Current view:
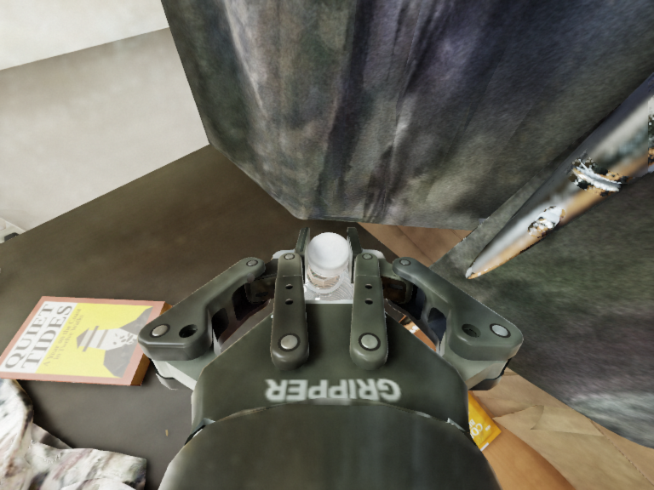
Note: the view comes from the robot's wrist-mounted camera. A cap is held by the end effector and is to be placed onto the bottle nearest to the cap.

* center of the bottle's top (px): (322, 266)
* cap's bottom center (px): (328, 258)
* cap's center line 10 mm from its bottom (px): (328, 251)
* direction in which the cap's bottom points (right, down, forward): [-0.01, 0.53, 0.85]
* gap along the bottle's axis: 7.9 mm
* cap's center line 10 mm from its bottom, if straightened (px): (328, 251)
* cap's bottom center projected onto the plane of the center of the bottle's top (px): (328, 263)
